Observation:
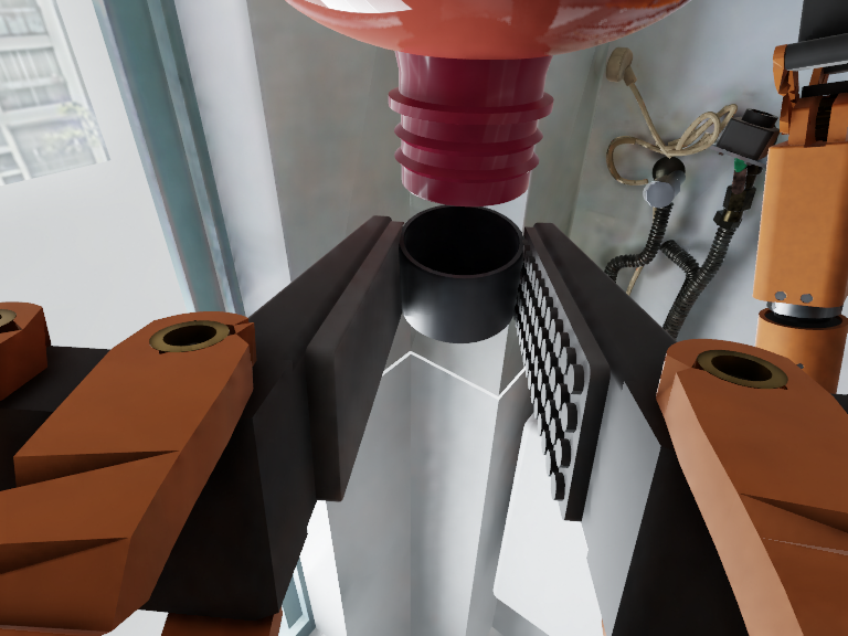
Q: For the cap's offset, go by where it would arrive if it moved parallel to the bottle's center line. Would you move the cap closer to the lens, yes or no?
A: Yes
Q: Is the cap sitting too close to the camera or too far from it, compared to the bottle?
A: Too far
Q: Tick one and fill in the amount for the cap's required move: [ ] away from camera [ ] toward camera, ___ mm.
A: Toward camera, 7.0 mm
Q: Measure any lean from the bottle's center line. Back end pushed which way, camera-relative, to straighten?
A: Toward the camera.
